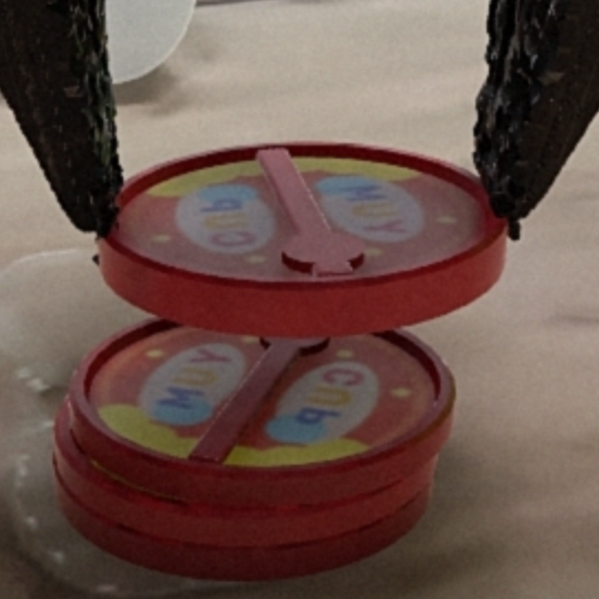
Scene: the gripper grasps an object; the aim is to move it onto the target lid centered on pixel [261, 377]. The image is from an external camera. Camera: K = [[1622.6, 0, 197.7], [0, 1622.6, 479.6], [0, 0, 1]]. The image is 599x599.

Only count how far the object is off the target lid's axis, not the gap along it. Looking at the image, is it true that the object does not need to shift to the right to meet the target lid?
Yes
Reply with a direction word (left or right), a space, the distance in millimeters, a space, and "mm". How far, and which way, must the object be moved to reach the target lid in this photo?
left 5 mm
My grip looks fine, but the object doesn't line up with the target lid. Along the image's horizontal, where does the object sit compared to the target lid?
To the right of it.
